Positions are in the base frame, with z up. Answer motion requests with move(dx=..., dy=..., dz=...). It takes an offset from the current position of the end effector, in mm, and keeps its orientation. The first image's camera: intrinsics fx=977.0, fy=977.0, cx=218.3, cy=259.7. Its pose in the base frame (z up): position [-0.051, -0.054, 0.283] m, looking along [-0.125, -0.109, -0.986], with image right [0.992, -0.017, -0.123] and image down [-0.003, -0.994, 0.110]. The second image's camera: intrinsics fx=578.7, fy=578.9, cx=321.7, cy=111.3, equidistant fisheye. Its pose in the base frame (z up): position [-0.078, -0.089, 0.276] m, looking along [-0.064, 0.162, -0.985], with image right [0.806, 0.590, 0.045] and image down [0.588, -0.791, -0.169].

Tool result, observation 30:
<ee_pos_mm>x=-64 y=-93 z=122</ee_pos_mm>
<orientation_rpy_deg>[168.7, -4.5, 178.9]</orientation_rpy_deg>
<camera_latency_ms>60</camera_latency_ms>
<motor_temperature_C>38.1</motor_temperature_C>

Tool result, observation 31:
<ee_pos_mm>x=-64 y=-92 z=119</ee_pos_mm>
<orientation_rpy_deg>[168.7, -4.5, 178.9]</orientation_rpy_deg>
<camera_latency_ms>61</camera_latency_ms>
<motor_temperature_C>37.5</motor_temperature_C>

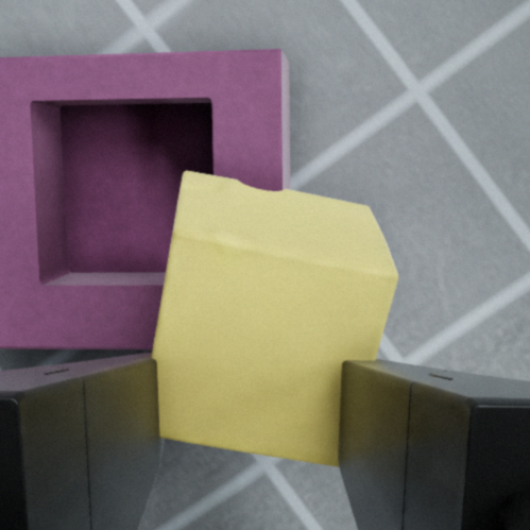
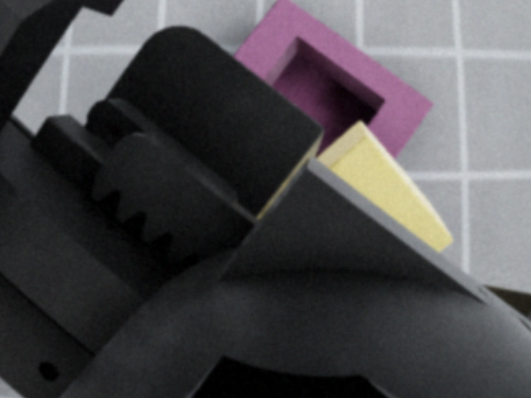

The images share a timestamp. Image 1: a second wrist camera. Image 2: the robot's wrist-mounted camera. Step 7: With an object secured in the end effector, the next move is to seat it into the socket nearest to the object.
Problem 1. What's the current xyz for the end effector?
x=-64 y=-92 z=119
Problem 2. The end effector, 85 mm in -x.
move(dx=-85, dy=0, dz=0)
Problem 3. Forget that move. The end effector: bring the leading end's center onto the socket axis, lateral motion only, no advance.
move(dx=-27, dy=15, dz=0)
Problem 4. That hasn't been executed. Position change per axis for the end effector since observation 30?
x=0 y=1 z=-3
